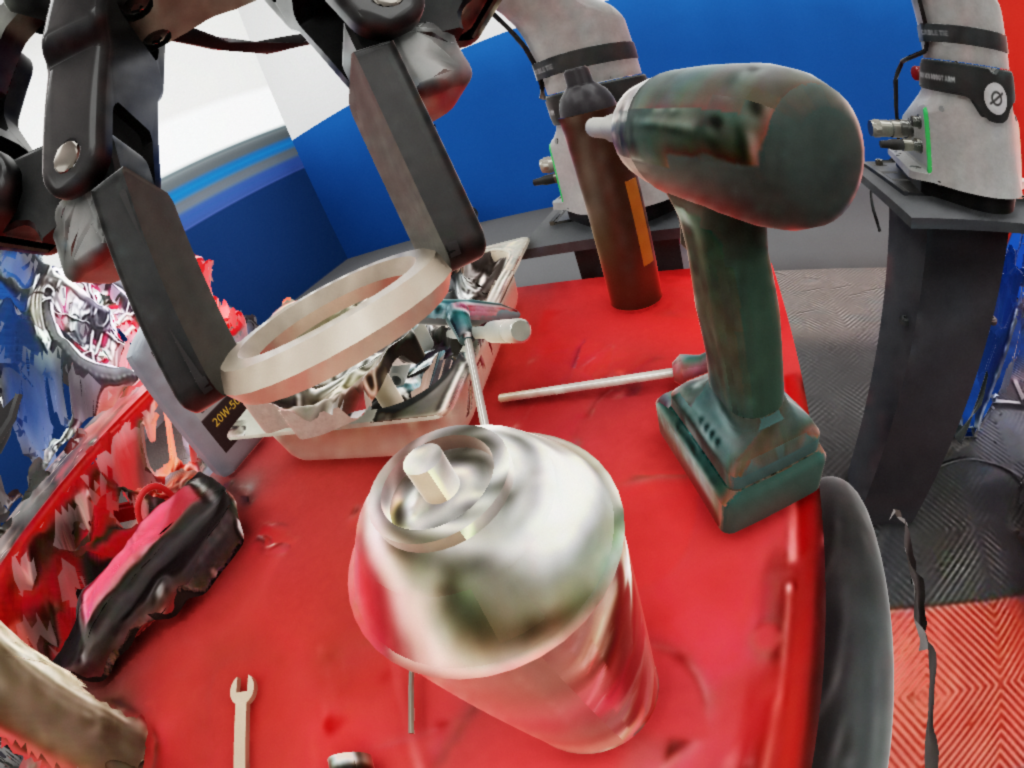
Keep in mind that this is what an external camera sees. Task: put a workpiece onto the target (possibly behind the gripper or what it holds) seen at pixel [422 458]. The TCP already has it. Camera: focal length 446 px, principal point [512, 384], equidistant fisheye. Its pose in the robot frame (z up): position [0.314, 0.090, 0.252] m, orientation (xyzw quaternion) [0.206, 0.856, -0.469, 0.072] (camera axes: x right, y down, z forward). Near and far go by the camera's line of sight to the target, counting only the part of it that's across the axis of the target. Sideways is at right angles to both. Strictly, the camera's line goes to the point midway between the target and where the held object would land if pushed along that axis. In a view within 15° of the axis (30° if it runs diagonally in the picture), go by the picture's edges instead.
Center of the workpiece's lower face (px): [339, 332]
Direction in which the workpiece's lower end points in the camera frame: [0.33, 0.81, 0.48]
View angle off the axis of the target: 53 deg
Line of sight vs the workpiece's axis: 77 deg
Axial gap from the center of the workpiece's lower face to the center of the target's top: 27.6 mm
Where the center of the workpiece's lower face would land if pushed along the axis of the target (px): [413, 453]
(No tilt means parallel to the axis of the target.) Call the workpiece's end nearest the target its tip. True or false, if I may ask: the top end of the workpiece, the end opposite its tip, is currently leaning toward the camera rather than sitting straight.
False
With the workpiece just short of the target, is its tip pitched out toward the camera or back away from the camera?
Out toward the camera
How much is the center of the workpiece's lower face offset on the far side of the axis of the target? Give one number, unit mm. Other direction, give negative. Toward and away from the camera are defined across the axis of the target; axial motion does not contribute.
2.8
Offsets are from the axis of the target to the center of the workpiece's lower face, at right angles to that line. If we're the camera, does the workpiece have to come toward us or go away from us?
toward us
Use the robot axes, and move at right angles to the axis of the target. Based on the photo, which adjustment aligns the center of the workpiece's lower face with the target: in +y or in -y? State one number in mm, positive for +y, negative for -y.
2.5
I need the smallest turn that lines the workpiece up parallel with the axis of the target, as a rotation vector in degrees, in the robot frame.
[-5, 1, 0]
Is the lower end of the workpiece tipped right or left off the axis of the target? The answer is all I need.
Left
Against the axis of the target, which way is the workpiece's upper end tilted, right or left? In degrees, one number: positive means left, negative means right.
-2
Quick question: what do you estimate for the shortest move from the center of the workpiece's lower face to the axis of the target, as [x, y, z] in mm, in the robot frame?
[-1.5, 2.5, 0.0]
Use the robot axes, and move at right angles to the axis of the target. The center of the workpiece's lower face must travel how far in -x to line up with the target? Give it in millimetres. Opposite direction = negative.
1.5
